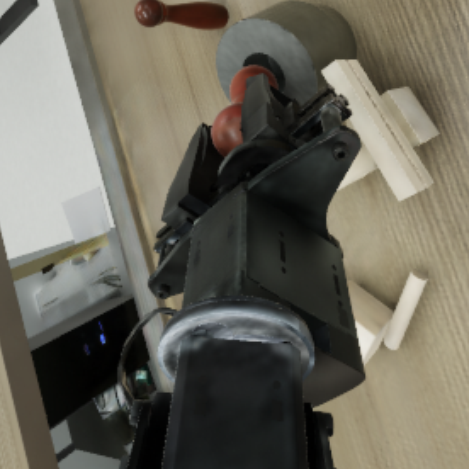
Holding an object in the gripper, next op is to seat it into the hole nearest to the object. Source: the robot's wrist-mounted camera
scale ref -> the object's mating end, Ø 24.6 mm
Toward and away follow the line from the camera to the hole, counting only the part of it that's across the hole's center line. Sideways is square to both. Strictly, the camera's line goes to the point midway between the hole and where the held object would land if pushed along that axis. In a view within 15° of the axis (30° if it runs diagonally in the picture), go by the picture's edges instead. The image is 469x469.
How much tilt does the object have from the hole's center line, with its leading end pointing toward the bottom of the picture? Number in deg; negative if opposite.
-17
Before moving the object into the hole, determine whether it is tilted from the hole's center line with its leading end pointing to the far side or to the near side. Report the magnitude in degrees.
20° to the far side
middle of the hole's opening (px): [263, 76]
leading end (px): [255, 84]
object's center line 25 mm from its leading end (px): [249, 107]
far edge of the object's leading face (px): [240, 97]
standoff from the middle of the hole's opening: 6.9 mm
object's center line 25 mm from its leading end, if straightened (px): [227, 104]
